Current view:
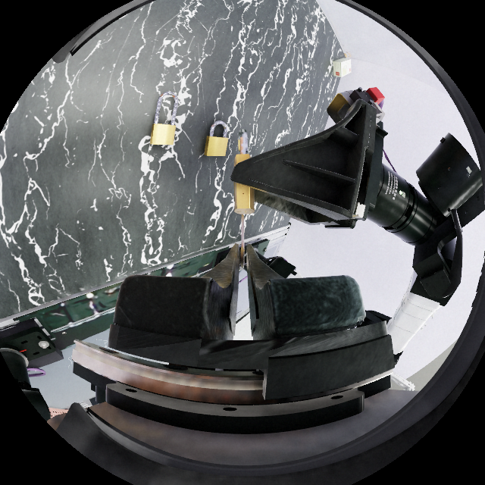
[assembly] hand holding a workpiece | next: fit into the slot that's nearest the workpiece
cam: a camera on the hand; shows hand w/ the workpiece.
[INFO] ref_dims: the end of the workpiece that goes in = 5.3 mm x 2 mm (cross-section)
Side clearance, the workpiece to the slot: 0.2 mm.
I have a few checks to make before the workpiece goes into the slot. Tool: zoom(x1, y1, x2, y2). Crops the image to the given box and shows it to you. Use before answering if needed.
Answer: zoom(200, 170, 300, 270)
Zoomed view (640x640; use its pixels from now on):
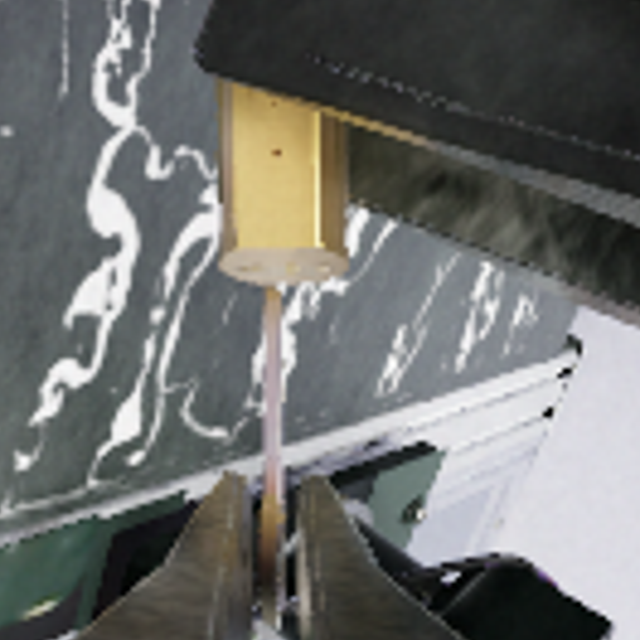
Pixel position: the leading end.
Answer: [273, 288]
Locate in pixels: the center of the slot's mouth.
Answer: [285, 271]
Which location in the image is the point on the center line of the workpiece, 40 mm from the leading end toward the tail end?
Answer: [272, 612]
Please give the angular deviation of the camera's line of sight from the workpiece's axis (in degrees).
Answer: 82.7°
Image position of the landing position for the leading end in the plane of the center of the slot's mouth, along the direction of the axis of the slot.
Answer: [272, 271]
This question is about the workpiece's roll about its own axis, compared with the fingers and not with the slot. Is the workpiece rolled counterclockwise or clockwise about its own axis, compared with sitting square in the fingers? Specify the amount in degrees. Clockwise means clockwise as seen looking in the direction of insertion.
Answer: Hard to tell from this view: somewhere between 28.0° clockwise and 25.0° counterclockwise. I'd look again from closer, or from another side.
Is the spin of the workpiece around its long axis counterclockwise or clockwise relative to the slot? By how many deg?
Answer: Hard to tell from this view: somewhere between 14.0° clockwise and 39.0° counterclockwise. A closer look or another angle would help.
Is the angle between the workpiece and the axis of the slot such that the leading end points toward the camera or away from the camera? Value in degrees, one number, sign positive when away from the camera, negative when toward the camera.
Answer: 3.6
